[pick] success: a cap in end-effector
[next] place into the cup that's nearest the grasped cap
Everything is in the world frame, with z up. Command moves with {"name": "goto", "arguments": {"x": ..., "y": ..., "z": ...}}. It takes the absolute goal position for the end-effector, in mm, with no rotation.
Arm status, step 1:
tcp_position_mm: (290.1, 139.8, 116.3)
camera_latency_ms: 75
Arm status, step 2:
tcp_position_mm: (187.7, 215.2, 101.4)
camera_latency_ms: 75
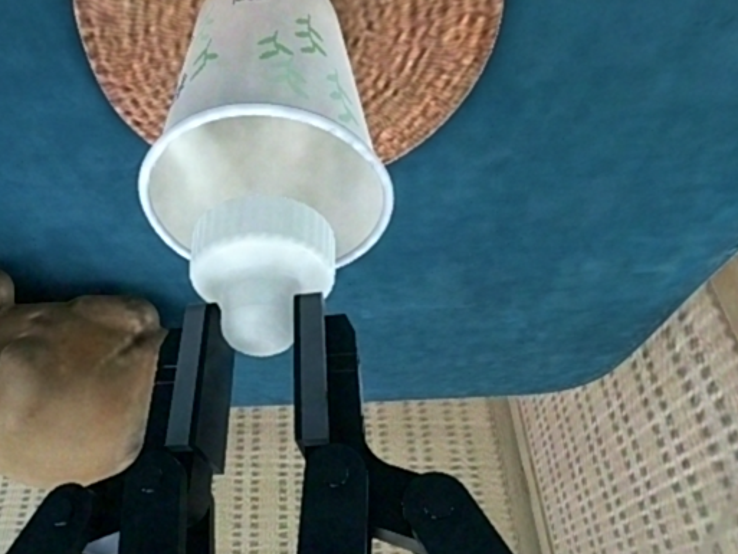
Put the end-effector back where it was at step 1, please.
{"name": "goto", "arguments": {"x": 290.1, "y": 139.8, "z": 116.3}}
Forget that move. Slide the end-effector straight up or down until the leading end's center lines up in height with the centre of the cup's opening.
{"name": "goto", "arguments": {"x": 187.7, "y": 215.2, "z": 87.0}}
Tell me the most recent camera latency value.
75 ms
